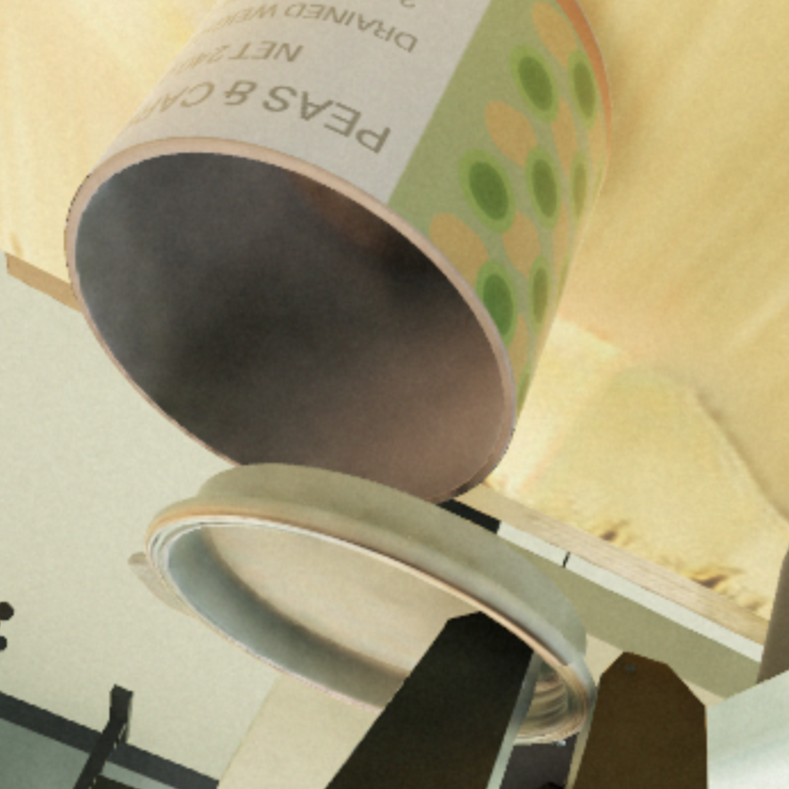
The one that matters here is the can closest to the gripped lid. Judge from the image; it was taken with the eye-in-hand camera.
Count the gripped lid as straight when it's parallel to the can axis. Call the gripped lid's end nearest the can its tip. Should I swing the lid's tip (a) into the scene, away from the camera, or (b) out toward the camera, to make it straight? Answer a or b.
a
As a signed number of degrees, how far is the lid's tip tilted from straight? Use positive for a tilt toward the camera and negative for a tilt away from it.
+5.2°
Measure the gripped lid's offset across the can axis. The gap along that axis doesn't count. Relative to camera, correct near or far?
Near
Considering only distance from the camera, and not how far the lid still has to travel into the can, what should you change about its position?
Move it closer to the camera
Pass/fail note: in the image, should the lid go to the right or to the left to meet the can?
To the left
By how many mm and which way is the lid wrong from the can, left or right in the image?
24.9 mm right
